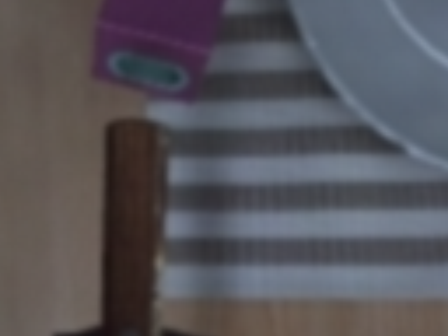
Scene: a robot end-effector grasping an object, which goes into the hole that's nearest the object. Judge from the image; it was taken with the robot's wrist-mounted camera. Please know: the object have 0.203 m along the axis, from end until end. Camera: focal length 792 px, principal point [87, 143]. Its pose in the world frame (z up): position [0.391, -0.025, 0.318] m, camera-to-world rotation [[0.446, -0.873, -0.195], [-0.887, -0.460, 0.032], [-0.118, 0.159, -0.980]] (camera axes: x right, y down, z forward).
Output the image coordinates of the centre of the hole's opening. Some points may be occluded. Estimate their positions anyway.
[148, 71]
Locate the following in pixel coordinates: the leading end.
[138, 119]
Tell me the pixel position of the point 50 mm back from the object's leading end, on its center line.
[131, 290]
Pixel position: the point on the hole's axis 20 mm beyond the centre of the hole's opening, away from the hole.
[131, 129]
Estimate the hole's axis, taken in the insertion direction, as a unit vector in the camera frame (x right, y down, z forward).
[0.27, -0.89, 0.36]
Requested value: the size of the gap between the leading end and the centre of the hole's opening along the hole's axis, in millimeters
17.7 mm
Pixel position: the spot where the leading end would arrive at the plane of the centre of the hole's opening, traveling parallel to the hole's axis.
[152, 68]
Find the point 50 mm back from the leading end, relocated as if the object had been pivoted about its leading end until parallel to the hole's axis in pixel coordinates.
[92, 280]
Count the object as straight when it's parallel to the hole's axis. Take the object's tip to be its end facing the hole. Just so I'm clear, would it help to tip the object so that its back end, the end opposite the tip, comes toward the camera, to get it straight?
Yes
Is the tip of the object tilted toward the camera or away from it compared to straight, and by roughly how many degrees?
Toward the camera, 14.1°
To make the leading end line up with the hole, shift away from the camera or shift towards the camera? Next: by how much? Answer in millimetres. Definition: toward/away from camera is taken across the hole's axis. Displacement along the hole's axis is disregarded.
Can't tell exactly from this view: somewhere between 0.0 mm and 10.0 mm away. I'd look again from closer, or from another side.
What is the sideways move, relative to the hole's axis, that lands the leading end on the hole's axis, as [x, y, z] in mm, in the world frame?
[-1.8, 0.8, -2.5]
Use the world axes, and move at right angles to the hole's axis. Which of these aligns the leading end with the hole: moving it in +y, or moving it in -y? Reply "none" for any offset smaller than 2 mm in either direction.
none
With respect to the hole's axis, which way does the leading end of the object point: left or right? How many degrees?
Left, 13.4°
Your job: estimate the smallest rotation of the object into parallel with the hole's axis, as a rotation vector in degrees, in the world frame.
[-10, 12, -11]
